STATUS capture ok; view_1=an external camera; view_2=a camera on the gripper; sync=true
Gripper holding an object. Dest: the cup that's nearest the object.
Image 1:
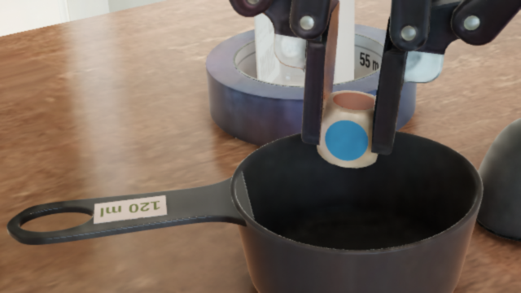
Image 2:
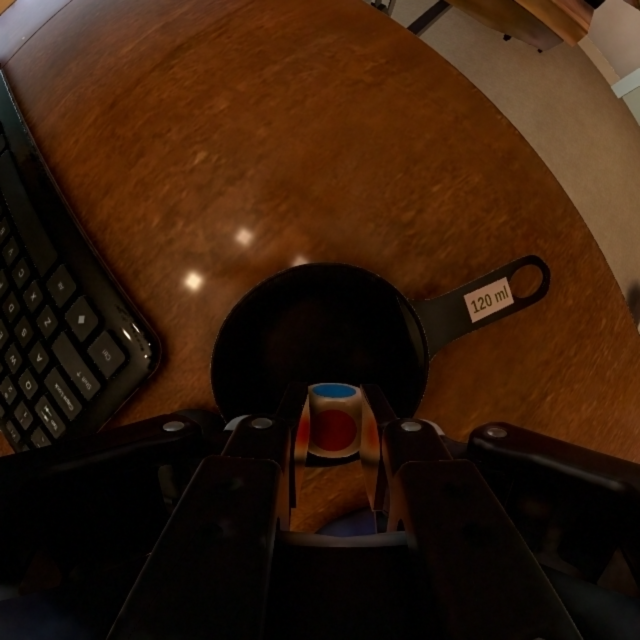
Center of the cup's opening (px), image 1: (355, 182)
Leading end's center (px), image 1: (348, 155)
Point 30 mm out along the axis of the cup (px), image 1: (356, 103)
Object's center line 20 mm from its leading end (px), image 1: (354, 104)
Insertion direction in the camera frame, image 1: [0.04, 0.88, 0.47]
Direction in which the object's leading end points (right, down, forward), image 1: [-0.06, 0.89, 0.45]
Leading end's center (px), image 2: (332, 408)
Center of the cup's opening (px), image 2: (321, 372)
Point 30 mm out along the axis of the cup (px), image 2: (327, 393)
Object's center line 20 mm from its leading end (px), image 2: (332, 429)
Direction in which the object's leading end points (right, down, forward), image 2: [0.04, -0.09, 1.00]
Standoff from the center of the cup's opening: 3.0 mm
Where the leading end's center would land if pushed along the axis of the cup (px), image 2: (332, 405)
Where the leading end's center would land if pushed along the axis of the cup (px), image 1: (347, 162)
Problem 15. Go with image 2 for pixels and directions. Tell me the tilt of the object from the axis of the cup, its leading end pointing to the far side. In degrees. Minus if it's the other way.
-1
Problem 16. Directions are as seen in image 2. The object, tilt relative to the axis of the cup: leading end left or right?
Right
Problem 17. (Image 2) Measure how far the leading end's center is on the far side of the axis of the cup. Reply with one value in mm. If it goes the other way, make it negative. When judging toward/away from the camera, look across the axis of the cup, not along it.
14.1
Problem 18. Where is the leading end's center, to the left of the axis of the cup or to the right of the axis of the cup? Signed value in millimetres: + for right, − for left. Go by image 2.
0.3
